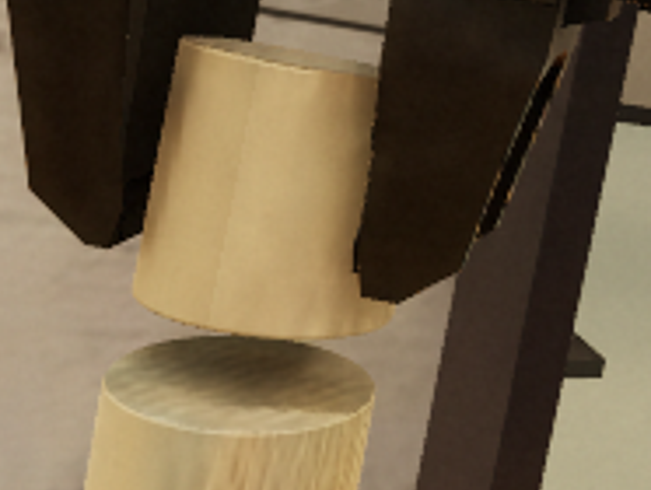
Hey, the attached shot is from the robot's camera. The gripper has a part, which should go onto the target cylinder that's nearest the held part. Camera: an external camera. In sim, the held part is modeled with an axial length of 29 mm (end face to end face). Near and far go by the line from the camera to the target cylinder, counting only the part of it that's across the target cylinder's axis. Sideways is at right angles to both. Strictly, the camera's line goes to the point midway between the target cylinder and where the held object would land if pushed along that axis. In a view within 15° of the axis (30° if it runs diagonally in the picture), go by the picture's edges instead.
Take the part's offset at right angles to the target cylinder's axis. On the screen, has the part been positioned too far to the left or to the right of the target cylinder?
It has been positioned too far to the right.

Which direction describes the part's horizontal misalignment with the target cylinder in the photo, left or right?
Right

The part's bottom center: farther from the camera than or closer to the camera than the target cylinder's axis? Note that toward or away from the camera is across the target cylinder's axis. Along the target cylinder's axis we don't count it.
farther

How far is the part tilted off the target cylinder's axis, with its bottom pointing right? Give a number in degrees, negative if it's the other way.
-1.2
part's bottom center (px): [268, 303]
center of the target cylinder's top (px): [247, 377]
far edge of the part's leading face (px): [273, 273]
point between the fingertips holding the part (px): [279, 250]
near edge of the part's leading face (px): [262, 339]
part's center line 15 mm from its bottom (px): [293, 180]
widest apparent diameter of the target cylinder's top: 271 px
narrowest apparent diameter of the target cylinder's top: 96 px
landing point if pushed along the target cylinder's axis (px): [258, 361]
